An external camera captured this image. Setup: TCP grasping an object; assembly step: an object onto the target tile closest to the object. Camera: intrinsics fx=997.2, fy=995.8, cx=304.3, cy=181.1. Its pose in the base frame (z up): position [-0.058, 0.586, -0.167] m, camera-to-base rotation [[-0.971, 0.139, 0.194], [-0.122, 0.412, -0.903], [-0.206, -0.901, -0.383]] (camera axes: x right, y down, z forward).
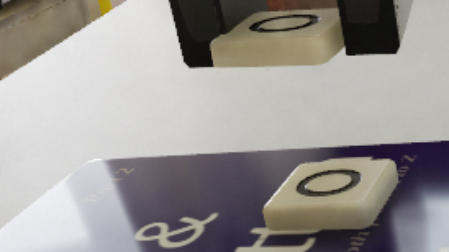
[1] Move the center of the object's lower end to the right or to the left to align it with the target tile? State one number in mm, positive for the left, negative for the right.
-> -1.8

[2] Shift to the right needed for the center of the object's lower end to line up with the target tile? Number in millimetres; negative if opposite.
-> 1.8

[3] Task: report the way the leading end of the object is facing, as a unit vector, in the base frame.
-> [0.07, 0.02, -1.00]

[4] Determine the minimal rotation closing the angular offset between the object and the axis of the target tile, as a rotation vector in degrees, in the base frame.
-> [-1, 4, 0]

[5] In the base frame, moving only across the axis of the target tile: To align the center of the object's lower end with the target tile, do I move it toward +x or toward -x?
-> -x

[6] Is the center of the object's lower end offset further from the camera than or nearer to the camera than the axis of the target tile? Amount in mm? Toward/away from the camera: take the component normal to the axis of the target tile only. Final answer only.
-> Nearer, 2.6 mm

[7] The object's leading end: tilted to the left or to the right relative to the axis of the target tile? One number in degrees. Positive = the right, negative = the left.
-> -4

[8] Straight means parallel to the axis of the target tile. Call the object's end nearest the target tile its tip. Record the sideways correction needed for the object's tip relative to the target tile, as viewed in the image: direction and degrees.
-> Right, 4°

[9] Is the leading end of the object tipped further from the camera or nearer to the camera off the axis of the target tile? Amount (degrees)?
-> Nearer, 1°

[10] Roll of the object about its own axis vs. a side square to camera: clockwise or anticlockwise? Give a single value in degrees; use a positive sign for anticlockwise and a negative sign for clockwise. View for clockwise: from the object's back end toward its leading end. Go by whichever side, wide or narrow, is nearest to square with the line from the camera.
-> -23

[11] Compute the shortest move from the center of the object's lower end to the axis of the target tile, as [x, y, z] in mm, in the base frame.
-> [-1.3, -2.9, 0.0]
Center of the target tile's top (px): (329, 182)
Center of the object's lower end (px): (288, 49)
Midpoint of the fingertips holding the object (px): (302, 31)
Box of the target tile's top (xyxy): [257, 156, 397, 209]
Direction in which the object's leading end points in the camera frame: [0.13, 0.92, 0.37]
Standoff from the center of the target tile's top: 25.3 mm
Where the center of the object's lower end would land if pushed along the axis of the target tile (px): (320, 190)
